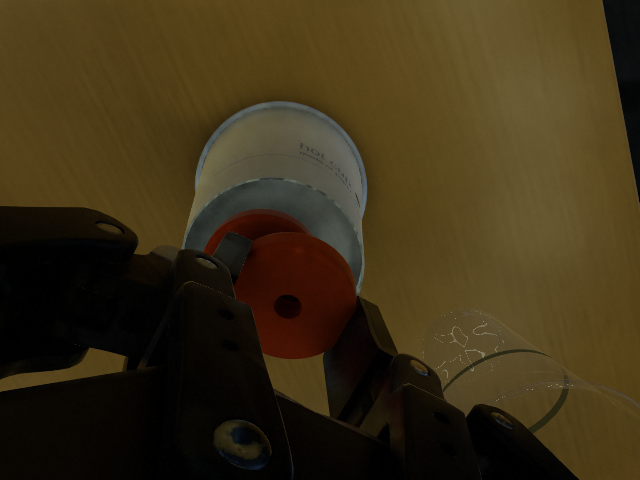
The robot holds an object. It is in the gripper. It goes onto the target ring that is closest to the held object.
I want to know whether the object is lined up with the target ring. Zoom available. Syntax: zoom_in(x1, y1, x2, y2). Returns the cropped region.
zoom_in(120, 50, 480, 410)
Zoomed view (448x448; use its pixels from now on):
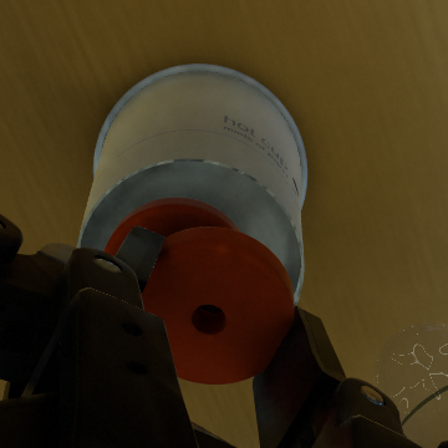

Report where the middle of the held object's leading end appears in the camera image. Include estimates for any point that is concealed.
(213,296)

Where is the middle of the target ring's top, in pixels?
(175,279)

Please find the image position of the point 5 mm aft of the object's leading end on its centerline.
(211,308)

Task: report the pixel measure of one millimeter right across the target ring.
4.1

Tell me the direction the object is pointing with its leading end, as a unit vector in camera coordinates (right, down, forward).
[0.07, -0.44, 0.90]

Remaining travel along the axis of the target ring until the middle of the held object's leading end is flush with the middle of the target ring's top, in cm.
0.90 cm

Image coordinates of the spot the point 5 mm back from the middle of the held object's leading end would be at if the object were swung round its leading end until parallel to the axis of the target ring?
(213,305)

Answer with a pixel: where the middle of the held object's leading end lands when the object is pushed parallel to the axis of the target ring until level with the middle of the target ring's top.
(214,282)

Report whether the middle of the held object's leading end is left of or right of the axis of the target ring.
Right

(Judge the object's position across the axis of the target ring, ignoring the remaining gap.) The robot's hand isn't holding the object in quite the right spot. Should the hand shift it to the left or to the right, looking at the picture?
It should shift it to the left.

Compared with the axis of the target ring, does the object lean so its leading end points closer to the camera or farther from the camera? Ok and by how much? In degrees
Closer, 8°

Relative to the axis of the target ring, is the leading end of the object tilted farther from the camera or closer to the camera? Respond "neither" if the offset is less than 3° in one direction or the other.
Closer
